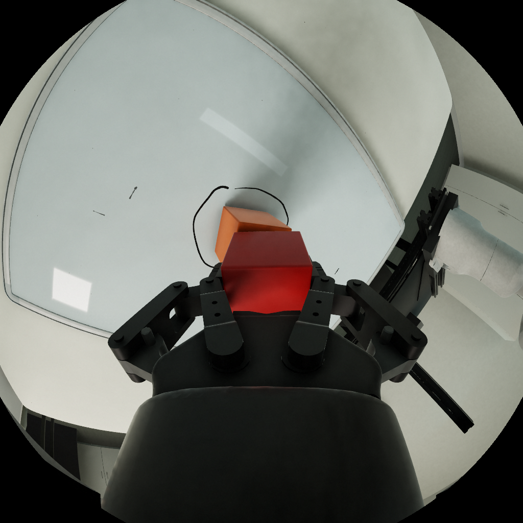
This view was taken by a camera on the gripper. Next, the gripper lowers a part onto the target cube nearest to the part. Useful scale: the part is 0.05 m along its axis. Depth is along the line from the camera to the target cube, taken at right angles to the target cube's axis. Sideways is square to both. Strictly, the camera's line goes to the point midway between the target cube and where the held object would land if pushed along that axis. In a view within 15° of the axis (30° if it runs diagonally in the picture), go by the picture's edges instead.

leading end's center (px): (267, 259)
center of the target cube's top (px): (260, 253)
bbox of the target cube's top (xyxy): [227, 222, 292, 278]
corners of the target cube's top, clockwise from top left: (239, 222), (292, 229), (277, 277), (227, 278)
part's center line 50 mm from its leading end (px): (267, 302)
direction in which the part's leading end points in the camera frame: [0.03, -0.51, 0.86]
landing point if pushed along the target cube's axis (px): (260, 252)
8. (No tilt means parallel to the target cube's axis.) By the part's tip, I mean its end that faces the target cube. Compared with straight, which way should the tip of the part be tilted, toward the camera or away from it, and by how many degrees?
Toward the camera, 17°
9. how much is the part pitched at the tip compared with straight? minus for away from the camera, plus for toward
-17°
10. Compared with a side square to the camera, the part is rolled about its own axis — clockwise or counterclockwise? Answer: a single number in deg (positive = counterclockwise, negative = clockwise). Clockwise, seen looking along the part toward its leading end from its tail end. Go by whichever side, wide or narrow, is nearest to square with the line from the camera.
1
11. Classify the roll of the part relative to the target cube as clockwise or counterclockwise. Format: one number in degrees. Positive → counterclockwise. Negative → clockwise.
17
